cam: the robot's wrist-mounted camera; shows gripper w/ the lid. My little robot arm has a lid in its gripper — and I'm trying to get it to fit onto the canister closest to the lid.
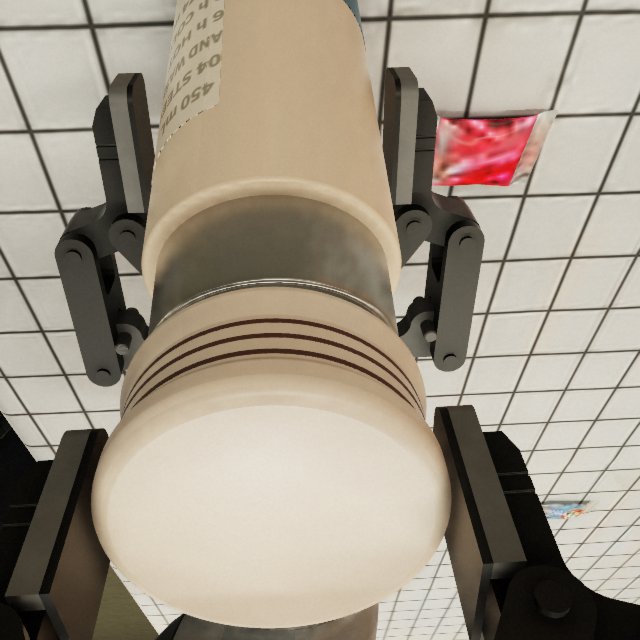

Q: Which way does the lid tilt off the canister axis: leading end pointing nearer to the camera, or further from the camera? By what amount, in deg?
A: 18.7° further
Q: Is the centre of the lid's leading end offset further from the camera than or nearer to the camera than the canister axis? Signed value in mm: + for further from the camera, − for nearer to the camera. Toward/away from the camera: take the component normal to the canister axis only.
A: 0.5
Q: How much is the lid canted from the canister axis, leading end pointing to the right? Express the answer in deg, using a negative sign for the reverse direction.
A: 1.1
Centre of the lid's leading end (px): (275,414)
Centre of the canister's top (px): (274,362)
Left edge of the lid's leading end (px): (122,416)
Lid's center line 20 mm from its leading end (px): (274,484)
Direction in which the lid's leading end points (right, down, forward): [-0.05, -0.55, 0.83]
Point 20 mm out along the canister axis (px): (276,441)
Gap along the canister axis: 13.2 mm
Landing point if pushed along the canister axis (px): (274,363)
